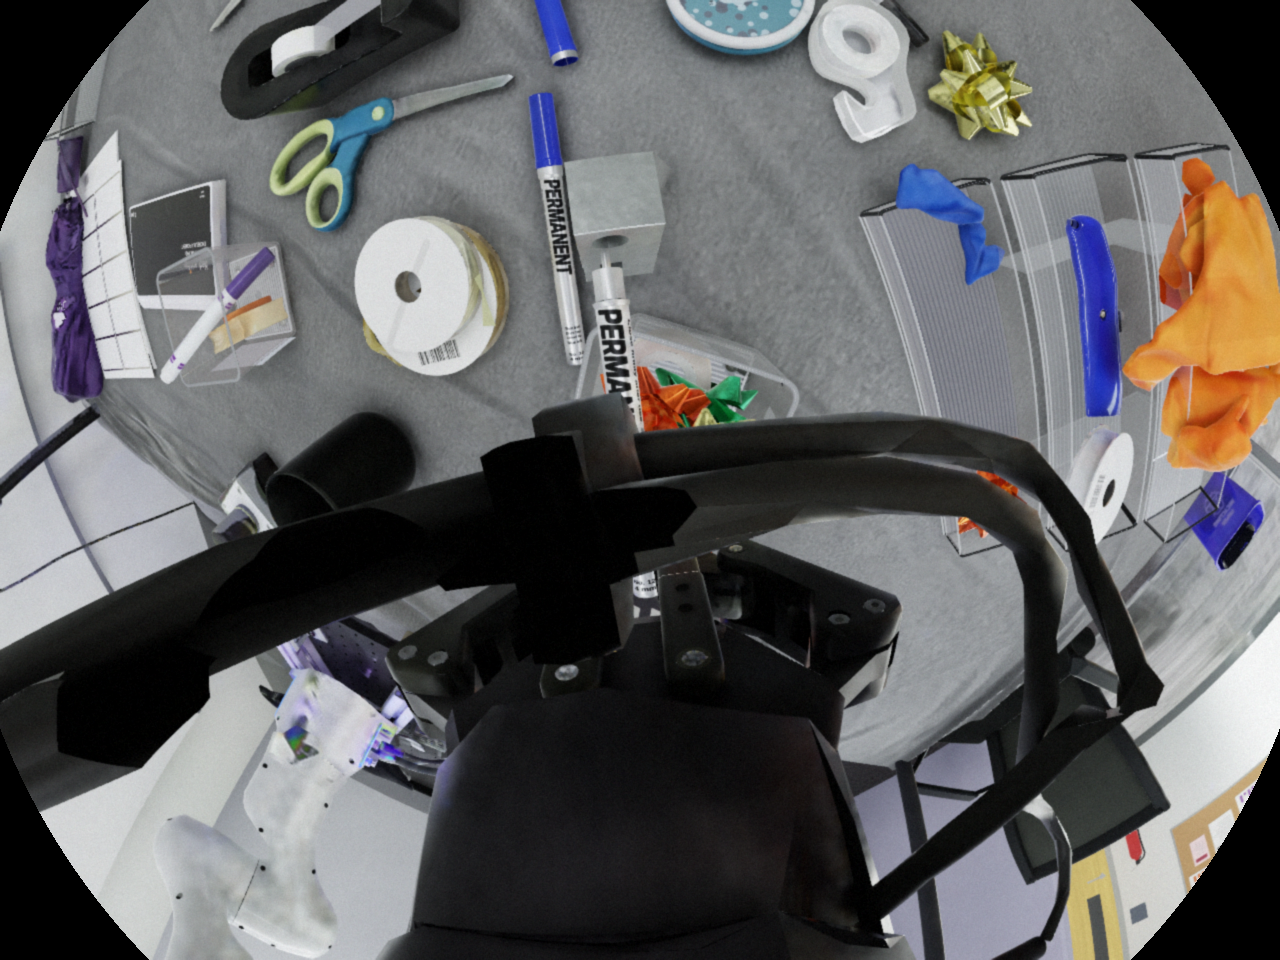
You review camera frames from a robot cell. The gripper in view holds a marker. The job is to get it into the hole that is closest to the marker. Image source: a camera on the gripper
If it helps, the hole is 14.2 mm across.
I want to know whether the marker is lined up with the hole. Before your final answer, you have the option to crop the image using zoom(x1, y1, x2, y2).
zoom(510, 200, 670, 360)
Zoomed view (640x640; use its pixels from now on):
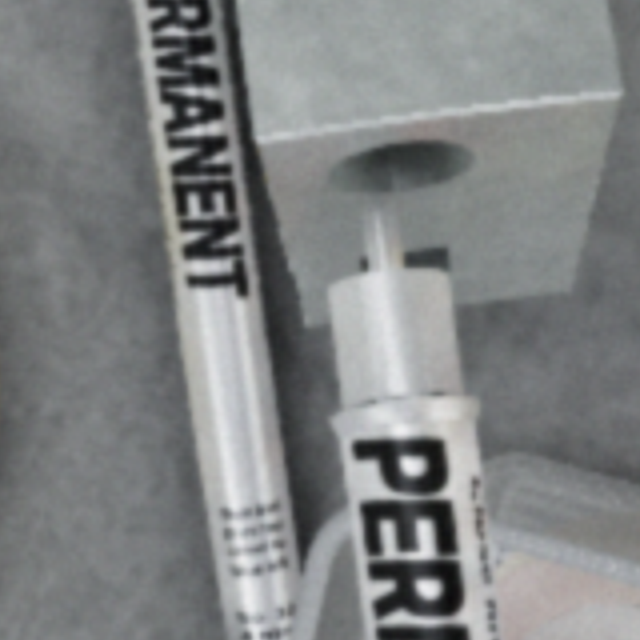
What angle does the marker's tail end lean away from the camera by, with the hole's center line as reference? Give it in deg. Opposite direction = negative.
4
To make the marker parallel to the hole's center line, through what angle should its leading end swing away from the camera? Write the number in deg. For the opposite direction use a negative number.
4
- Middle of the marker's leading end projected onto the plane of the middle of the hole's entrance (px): (373, 171)
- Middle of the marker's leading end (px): (378, 199)
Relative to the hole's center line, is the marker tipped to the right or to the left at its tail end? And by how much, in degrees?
1° left
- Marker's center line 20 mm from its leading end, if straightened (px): (407, 397)
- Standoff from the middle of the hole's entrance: 2.9 mm
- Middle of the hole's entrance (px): (401, 168)
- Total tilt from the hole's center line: 4°
